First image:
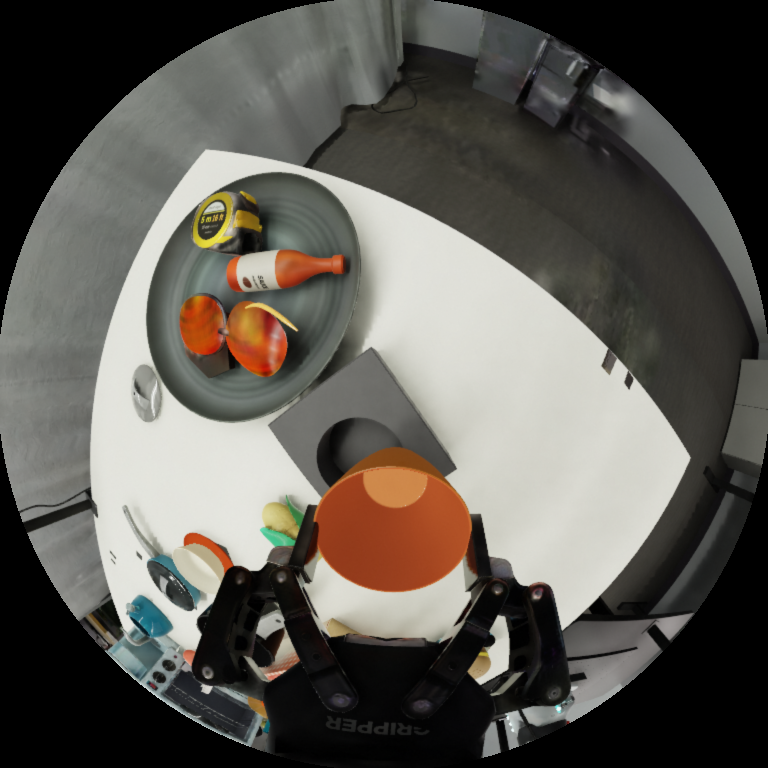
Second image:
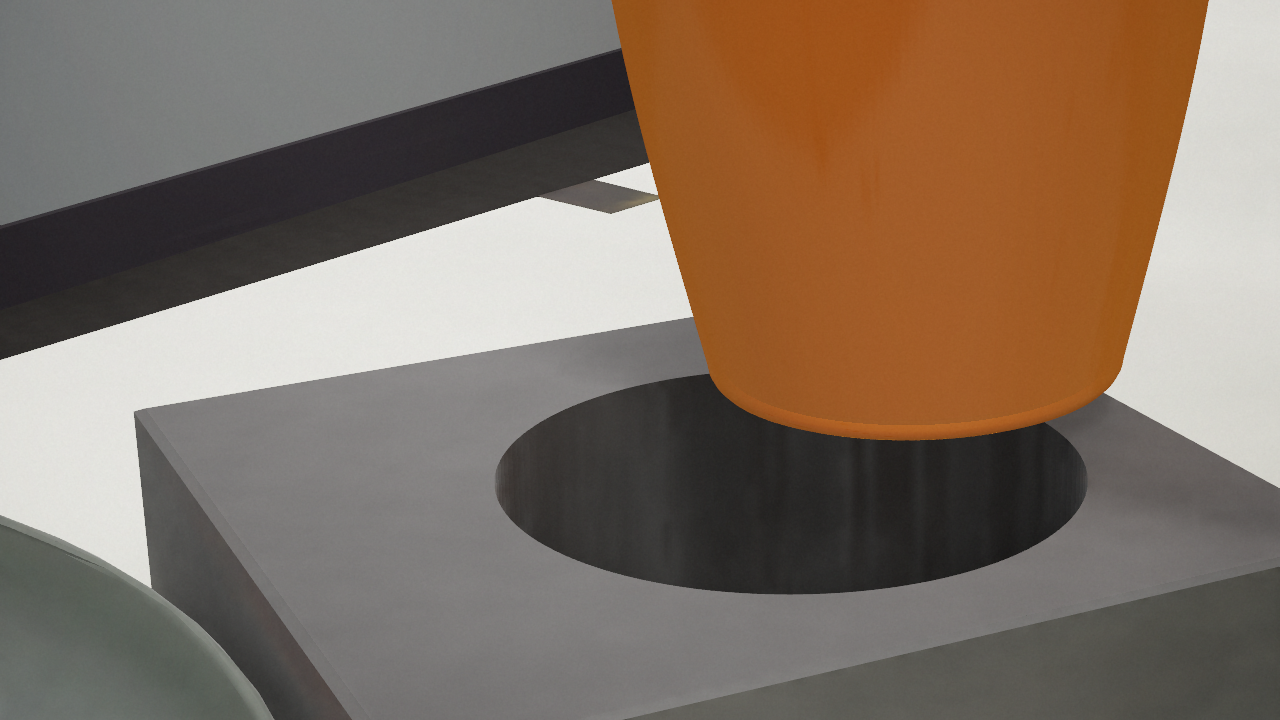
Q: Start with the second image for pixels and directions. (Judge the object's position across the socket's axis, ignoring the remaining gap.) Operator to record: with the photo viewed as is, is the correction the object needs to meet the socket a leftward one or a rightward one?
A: Leftward
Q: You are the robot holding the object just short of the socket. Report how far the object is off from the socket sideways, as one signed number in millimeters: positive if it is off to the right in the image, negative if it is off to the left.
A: +15.1 mm
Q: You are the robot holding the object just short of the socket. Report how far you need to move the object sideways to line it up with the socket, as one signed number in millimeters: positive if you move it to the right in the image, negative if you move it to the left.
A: -15.1 mm
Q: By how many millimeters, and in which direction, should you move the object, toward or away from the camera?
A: 25.2 mm toward the camera
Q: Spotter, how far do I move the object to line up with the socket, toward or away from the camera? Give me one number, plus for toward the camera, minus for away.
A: +25.2 mm
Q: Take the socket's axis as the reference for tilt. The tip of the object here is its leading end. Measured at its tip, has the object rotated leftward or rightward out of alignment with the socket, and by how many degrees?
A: Rightward, 2°
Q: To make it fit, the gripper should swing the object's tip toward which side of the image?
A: Left
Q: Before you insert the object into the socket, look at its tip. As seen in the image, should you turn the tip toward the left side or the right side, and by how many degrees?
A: The left side, 2 degrees
